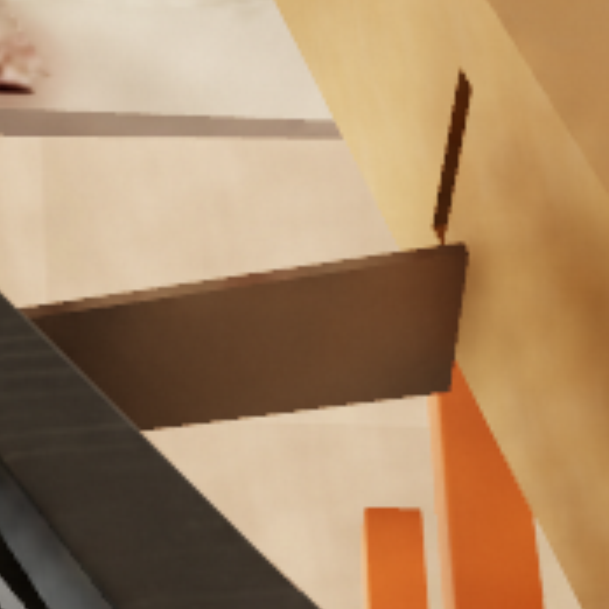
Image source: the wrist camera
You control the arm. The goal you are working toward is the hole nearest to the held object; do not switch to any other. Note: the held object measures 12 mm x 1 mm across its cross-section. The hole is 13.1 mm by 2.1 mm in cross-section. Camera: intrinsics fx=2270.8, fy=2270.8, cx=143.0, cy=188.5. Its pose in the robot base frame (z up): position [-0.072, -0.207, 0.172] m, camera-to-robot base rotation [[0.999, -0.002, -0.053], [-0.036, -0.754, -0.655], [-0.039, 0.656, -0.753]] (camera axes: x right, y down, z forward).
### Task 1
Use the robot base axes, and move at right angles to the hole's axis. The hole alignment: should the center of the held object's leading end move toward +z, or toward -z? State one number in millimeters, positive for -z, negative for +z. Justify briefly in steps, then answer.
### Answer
Move toward the bottom of the picture ≈ -9.9 mm, along [0.14, -0.72, 0.68]
Move away from the viewer ≈ -2.7 mm, along [-0.26, -0.69, -0.68]
z: -9.9 × 0.68 + -2.7 × -0.68 = -4.9 mm
Final answer: 4.9

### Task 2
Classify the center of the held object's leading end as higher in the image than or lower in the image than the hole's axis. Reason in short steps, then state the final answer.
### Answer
Leading end at (457, 318), hole at (451, 159)
Gap along the axis ≈ 0.2 mm
Pushed straight in, it lands at (459, 318)
Its miss has a component of 158.1 px toward the bottom of the picture
Scale that way ≈ 15.94 px/mm
Offset = 158.1 / 15.94 = 9.9 mm
Final answer: Lower

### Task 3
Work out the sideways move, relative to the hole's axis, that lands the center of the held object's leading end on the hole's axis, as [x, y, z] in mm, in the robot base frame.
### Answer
[-0.7, 9.0, -4.8]

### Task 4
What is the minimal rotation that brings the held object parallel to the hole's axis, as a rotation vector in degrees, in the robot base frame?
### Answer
[0, 1, -1]

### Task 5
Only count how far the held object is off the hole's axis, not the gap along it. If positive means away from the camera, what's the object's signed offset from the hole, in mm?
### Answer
+2.7 mm

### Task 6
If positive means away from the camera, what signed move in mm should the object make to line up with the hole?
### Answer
-2.7 mm
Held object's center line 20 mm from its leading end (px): (150, 364)
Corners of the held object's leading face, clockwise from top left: (465, 241), (470, 251), (450, 392), (444, 381)
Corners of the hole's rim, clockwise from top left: (459, 66), (472, 87), (443, 249), (431, 227)
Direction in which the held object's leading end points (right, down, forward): [0.97, -0.13, 0.19]
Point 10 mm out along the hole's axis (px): (298, 180)
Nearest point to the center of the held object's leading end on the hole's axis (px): (448, 160)
